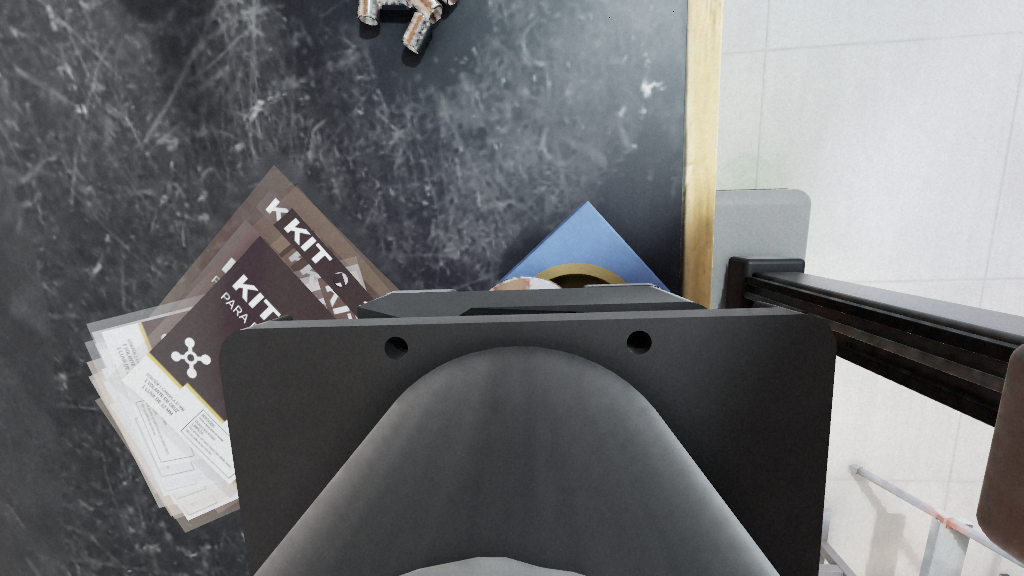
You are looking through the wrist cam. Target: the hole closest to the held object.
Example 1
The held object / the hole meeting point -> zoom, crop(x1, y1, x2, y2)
crop(380, 40, 800, 460)
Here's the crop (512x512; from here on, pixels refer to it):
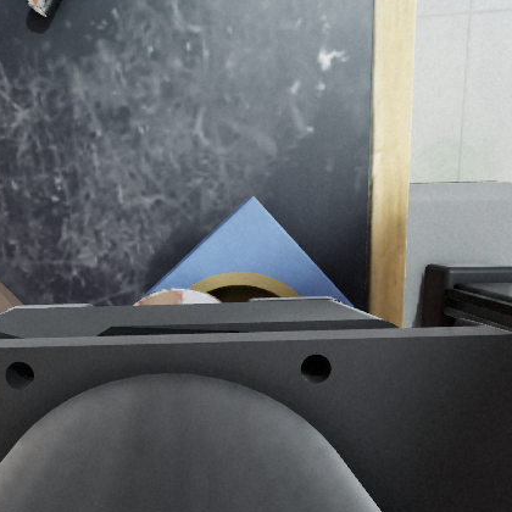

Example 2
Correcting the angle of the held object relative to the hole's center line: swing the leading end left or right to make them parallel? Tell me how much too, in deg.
2° right

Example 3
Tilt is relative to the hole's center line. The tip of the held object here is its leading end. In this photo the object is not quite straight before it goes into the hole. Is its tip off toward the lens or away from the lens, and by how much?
Away from the lens, 5°

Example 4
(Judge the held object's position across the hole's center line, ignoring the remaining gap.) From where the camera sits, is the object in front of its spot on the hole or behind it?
in front

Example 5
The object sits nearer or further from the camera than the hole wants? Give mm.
Nearer, 5.0 mm.

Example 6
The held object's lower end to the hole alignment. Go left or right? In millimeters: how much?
24.6 mm right

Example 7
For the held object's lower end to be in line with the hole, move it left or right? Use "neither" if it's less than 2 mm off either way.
right

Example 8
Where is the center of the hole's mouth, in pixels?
(237,357)

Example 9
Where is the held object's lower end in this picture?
(178,354)

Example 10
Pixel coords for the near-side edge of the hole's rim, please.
(232,285)

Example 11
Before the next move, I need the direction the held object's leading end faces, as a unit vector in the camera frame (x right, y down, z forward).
[0.06, -0.09, 0.99]

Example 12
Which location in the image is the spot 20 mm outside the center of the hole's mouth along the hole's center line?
(242,372)

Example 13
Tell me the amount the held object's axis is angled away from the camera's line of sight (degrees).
12

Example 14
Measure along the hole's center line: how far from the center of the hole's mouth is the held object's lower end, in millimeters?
5.9 mm

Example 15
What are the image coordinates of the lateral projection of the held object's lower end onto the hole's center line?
(239,361)

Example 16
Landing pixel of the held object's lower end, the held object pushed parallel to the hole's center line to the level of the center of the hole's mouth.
(179,350)
